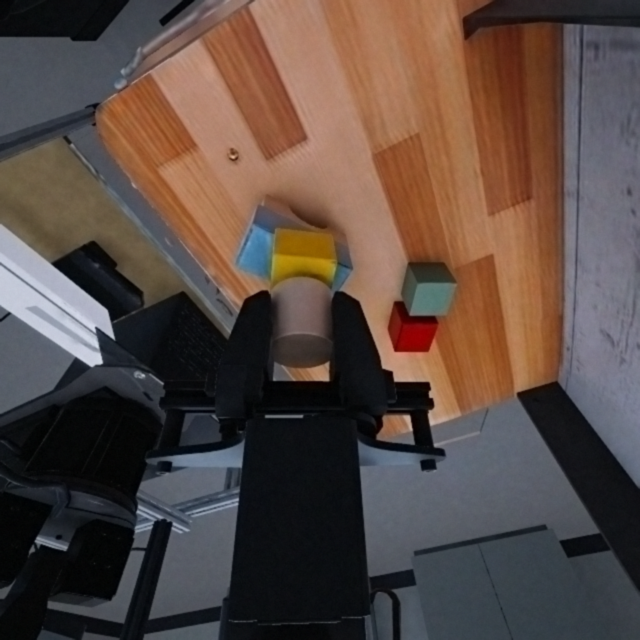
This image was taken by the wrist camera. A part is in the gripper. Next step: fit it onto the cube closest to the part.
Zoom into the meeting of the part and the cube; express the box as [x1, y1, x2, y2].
[240, 220, 400, 380]
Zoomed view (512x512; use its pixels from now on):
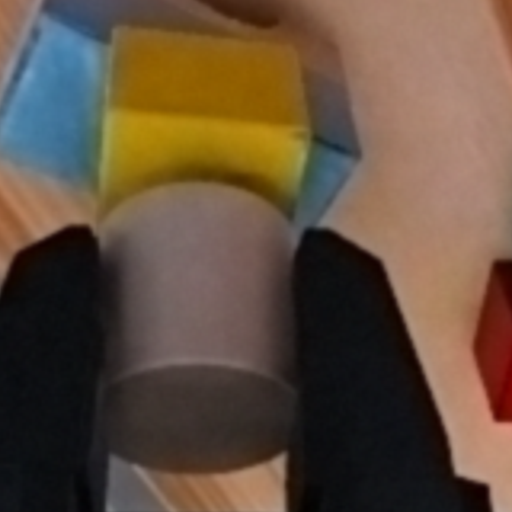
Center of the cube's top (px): x=198, y=207
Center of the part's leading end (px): x=196, y=245
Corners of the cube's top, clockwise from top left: x=103, y=111, x=313, y=134, x=281, y=290, x=92, y=274
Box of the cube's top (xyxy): [92, 111, 313, 290]
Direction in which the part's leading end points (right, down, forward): [-0.02, -0.81, 0.59]
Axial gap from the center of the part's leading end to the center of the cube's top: 5.4 mm
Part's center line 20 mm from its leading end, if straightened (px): x=197, y=333
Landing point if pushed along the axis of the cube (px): x=195, y=224
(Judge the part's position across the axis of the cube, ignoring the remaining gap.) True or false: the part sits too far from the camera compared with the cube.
True
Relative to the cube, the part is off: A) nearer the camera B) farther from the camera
B
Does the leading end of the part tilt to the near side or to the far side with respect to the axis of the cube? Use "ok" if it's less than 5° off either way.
Near side
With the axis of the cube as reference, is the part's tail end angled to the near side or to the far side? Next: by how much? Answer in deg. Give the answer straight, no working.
Far side, 14.3°
